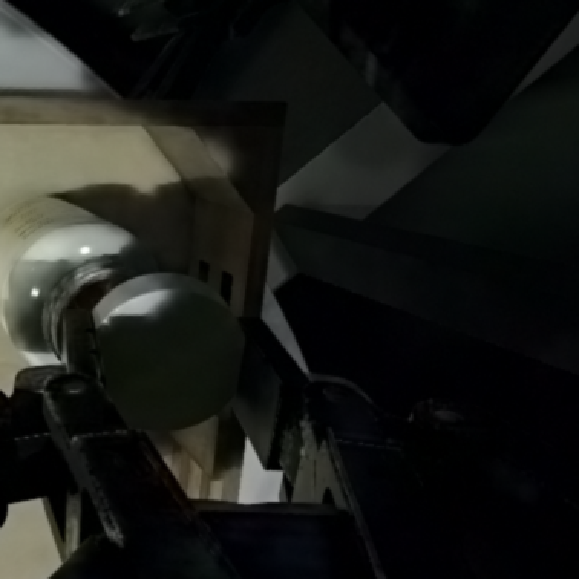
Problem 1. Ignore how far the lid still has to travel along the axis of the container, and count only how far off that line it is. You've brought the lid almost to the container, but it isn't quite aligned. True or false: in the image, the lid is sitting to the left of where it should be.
False

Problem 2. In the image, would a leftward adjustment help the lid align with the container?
Yes

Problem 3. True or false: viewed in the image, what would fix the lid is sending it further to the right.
False

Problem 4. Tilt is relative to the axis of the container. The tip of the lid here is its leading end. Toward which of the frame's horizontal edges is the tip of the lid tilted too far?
Toward the top edge

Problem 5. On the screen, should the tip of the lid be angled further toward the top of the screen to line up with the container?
No

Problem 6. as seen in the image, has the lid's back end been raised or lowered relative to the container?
it's been lowered.

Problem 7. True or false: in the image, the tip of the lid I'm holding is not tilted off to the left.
True

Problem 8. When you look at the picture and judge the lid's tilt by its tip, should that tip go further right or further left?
The tip should go further left.

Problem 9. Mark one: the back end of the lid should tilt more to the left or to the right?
right

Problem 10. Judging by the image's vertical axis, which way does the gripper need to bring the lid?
Down

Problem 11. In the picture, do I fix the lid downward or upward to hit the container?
Fix it downward in the picture.
